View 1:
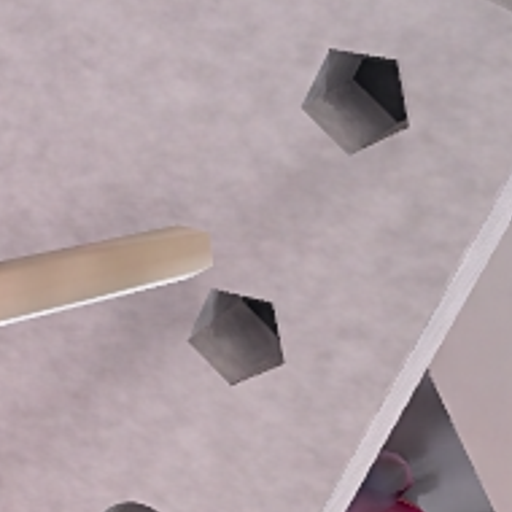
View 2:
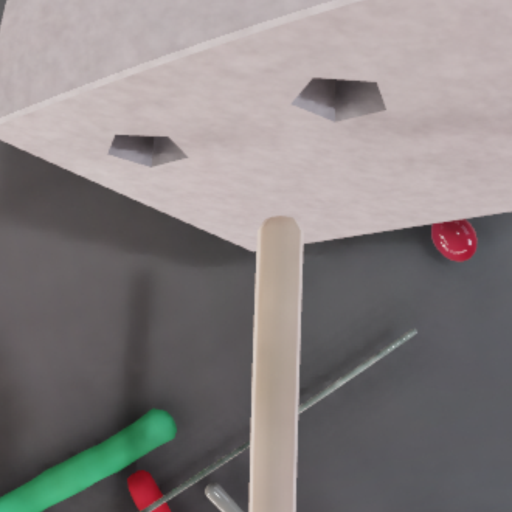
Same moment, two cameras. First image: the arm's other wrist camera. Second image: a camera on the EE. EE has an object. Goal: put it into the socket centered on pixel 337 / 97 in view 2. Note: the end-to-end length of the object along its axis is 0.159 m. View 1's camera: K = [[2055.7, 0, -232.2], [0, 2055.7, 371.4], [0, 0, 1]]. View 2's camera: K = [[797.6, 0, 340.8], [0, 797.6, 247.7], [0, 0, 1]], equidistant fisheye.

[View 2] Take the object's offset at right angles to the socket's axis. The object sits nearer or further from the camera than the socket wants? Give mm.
Further, 9.0 mm.

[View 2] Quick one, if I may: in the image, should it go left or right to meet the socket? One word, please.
right

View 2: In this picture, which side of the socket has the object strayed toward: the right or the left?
It has strayed toward the left.

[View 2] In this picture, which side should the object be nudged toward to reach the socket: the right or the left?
It should be nudged toward the right.

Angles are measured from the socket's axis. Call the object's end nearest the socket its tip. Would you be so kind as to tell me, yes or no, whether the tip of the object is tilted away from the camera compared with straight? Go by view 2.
No
